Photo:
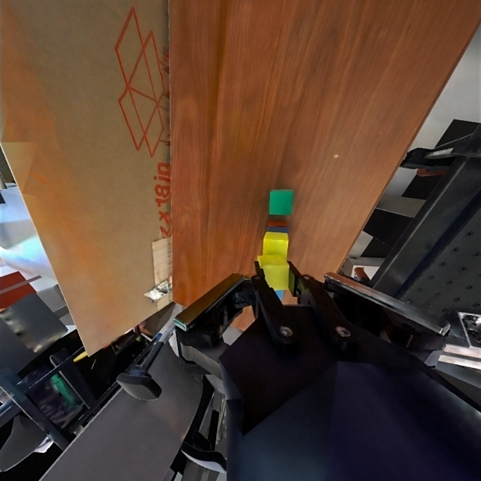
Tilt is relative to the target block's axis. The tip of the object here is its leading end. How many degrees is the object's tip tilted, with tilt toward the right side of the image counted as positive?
-15°
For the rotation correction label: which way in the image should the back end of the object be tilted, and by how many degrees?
Left, 15°
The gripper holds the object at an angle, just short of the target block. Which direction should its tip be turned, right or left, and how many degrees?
Right, 15 degrees
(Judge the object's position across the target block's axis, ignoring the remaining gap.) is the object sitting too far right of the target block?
no
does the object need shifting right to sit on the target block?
yes
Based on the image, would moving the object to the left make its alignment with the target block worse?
Yes
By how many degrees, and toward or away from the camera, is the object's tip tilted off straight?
10 degrees, away from the camera.
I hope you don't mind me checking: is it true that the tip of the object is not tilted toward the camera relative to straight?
Yes
